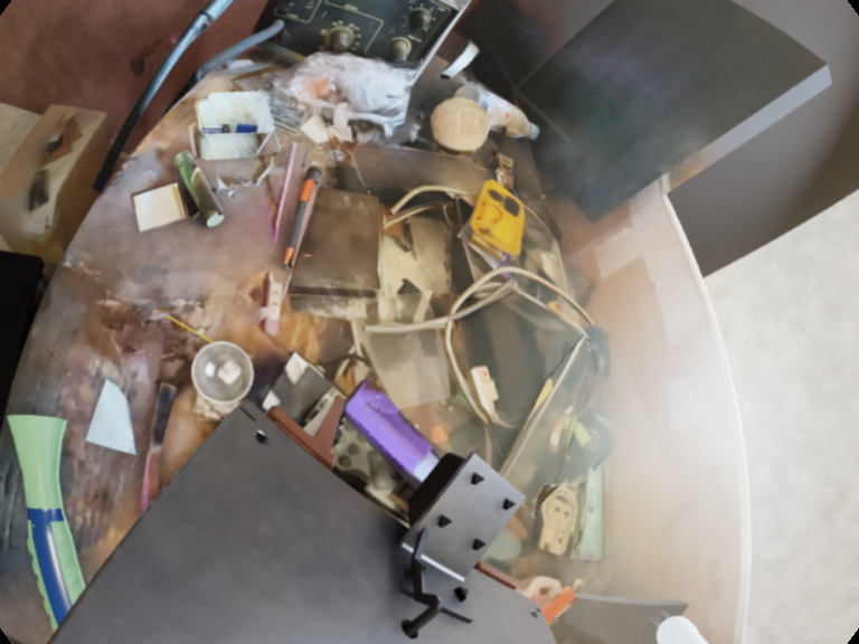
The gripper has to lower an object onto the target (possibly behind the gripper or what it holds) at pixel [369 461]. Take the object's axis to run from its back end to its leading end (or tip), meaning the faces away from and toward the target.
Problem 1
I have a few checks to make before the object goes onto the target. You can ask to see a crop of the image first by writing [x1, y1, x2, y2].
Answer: [140, 204, 580, 644]
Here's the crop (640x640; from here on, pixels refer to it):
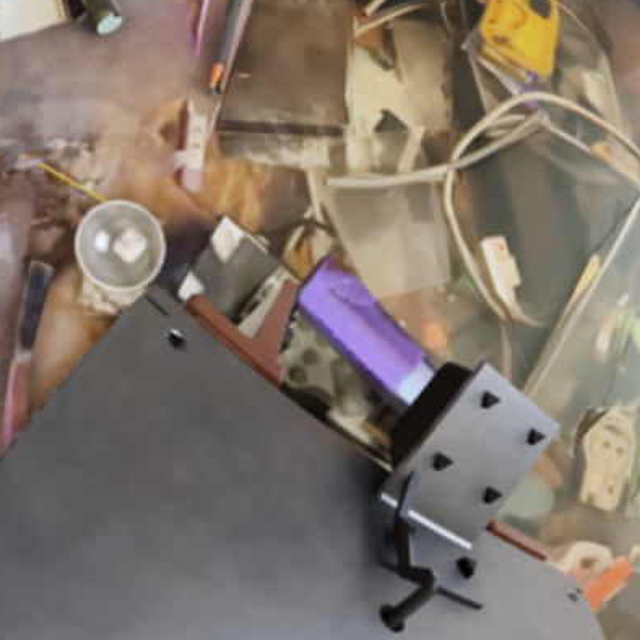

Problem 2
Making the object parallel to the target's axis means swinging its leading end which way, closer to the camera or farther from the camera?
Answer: farther

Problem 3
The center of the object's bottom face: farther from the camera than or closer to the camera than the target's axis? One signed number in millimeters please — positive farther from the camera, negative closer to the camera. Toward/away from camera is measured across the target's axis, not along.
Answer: +3.9

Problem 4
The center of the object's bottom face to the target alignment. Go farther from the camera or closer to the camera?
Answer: closer
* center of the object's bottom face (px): (364, 343)
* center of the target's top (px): (334, 374)
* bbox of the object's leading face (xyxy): [283, 258, 434, 421]
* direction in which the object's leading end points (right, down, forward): [-0.62, 0.37, 0.69]
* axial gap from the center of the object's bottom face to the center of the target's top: 24.2 mm
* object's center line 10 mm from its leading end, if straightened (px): (376, 340)
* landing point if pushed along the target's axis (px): (338, 348)
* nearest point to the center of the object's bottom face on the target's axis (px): (360, 371)
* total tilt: 6°
